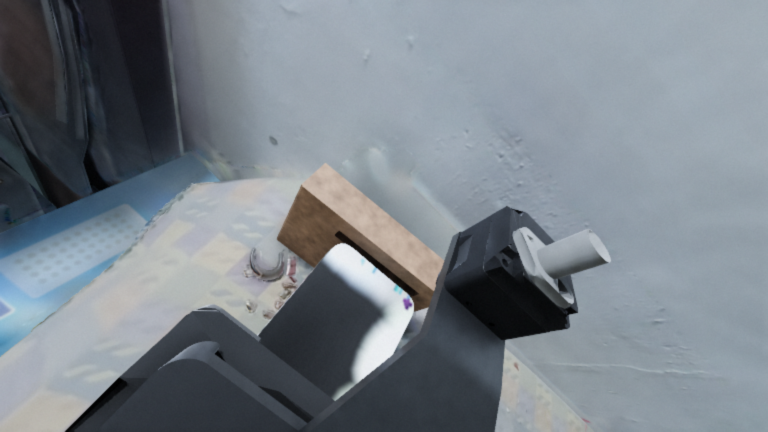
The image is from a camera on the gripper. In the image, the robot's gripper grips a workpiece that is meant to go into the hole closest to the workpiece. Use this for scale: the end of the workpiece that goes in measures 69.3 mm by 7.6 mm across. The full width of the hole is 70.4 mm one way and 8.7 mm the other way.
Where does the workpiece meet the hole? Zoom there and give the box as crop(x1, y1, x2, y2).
crop(200, 152, 480, 432)
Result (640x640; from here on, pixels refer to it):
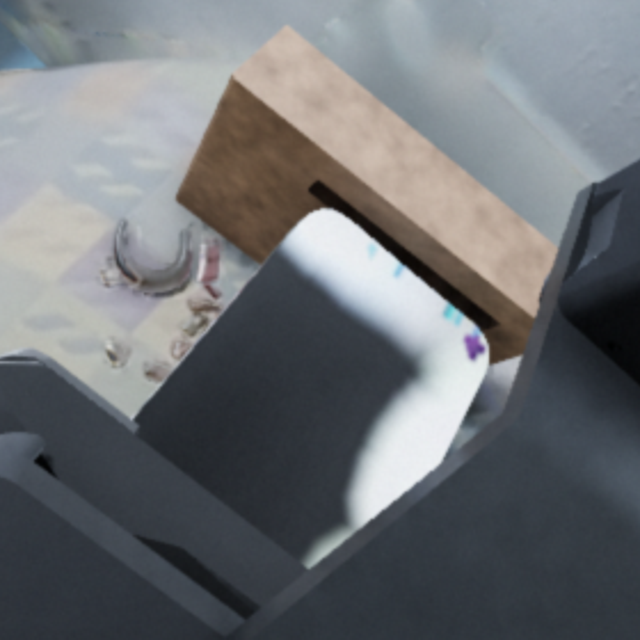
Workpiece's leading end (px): [407, 273]
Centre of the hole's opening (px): [404, 257]
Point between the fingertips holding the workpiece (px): [188, 588]
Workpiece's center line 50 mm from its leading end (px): [305, 429]
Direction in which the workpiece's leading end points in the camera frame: [0.50, -0.66, 0.55]
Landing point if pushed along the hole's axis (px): [412, 265]
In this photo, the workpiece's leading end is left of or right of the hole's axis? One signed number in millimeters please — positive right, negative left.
3
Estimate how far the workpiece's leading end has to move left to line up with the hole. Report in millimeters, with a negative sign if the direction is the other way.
3
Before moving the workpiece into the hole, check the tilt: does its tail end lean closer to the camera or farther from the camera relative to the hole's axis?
Farther
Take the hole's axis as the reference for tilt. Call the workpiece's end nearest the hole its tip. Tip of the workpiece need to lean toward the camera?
No
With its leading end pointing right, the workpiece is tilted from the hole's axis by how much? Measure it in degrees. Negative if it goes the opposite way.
3.7
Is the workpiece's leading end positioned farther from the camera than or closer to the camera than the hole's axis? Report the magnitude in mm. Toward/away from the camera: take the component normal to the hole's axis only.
Farther, 2 mm
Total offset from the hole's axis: 4 mm
